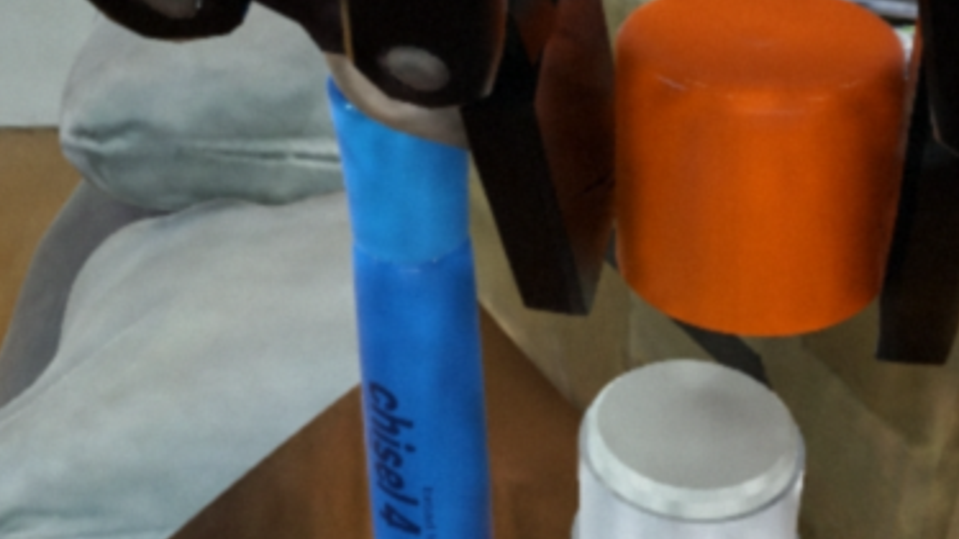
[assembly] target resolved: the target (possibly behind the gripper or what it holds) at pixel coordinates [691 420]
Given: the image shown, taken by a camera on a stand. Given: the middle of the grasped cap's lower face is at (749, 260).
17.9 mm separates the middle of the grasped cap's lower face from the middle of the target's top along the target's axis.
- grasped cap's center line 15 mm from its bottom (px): (759, 131)
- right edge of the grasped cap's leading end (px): (885, 269)
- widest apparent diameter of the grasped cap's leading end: 269 px
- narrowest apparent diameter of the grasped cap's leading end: 143 px
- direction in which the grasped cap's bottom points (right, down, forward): [-0.01, 0.82, 0.57]
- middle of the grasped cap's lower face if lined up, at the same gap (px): (701, 288)
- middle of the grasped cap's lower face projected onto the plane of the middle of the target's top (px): (736, 390)
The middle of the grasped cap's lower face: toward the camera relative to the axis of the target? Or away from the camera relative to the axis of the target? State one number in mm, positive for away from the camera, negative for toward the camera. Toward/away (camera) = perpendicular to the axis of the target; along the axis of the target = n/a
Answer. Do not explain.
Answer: 5.6
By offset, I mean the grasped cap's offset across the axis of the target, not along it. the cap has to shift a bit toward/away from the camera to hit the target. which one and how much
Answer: toward, 5.6 mm
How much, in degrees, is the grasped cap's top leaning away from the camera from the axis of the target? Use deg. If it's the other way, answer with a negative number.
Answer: 3
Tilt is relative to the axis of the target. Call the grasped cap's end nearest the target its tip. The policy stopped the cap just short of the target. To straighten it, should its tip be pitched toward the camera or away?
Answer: Its tip should be pitched away from the camera.
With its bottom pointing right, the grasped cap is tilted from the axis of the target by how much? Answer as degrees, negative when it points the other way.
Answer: 1
